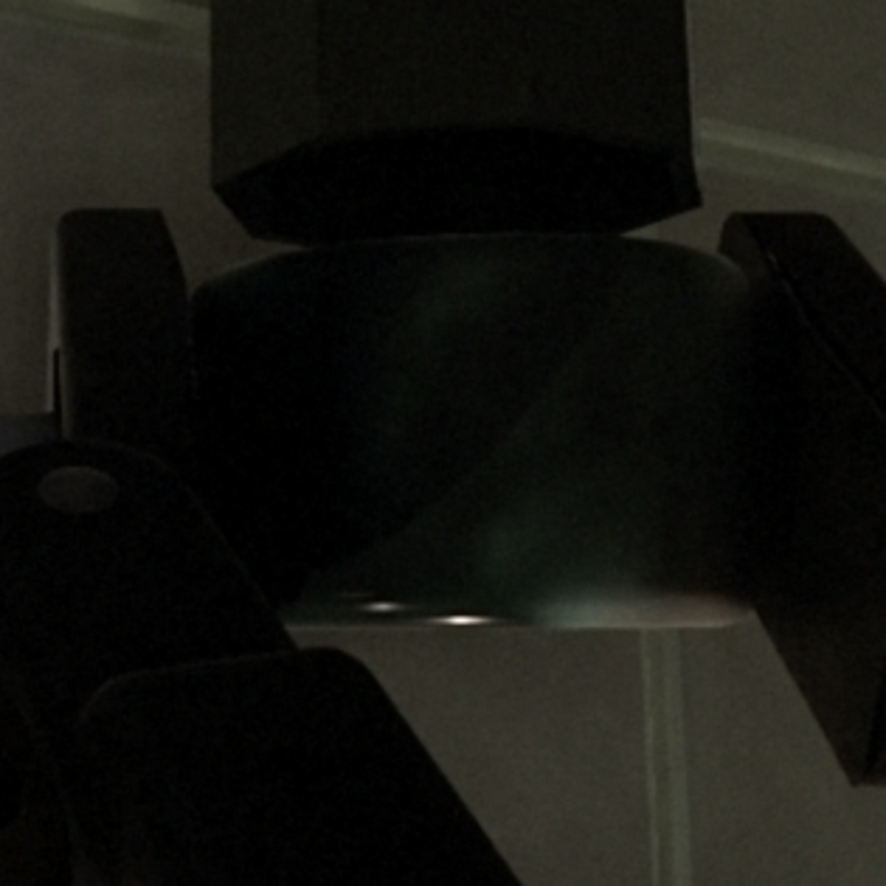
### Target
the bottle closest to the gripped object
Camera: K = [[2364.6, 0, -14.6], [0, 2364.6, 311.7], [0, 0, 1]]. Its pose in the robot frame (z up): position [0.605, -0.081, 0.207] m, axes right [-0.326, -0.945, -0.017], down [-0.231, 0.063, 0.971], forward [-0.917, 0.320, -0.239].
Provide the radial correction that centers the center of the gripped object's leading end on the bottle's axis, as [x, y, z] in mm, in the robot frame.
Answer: [5.5, -0.8, 0.0]

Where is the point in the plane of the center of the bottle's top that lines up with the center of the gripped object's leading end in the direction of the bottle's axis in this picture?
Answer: (460, 222)

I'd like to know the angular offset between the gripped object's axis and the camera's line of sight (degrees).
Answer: 83

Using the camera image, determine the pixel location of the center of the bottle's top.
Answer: (460, 198)

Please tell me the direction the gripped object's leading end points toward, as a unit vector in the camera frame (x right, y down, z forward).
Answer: [0.00, -0.99, 0.11]

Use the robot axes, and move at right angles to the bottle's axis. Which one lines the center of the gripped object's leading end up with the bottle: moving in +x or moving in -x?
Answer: +x

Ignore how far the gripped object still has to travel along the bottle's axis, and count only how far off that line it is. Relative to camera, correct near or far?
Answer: Near

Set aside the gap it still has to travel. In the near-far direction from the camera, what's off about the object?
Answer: It's too far from the camera.

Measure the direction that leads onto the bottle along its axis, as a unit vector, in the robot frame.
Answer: [0.00, 0.00, -1.00]

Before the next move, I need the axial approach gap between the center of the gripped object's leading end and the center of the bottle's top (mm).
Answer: 3.2

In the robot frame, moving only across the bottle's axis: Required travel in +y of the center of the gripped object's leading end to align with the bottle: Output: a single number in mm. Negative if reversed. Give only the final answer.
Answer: -0.8

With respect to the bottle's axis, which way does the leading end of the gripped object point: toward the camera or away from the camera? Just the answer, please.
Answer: Toward

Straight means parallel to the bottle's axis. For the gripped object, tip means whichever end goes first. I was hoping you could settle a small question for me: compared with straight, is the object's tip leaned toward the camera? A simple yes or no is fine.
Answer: Yes

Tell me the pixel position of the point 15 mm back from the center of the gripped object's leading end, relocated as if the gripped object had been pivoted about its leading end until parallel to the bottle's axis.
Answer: (469, 496)

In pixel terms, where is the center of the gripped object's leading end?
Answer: (462, 269)
